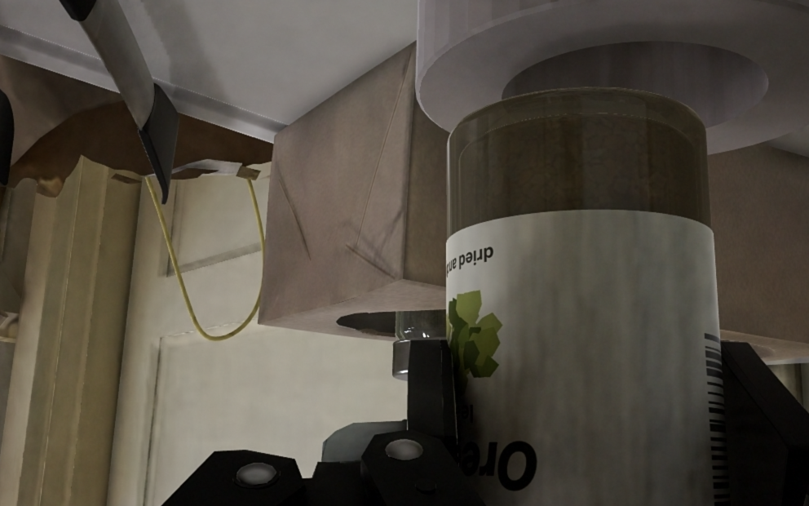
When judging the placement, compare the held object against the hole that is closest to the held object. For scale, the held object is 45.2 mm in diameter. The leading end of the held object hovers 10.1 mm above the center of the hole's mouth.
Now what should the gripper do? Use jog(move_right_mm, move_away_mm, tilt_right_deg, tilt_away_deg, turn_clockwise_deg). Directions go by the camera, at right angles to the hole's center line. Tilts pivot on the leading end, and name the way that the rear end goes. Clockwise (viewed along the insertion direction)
jog(10.4, 10.9, -1, -1, 0)

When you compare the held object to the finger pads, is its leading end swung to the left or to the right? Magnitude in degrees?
0°
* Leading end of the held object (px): (573, 130)
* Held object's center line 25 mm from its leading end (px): (577, 268)
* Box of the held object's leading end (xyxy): [449, 82, 702, 167]
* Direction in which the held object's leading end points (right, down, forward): [0.01, -0.98, 0.21]
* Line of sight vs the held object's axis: 71°
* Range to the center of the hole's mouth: 18.9 cm
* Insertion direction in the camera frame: [0.03, -0.98, 0.21]
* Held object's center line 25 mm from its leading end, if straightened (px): (573, 267)
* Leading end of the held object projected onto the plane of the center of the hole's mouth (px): (572, 77)
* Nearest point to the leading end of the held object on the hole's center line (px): (631, 148)
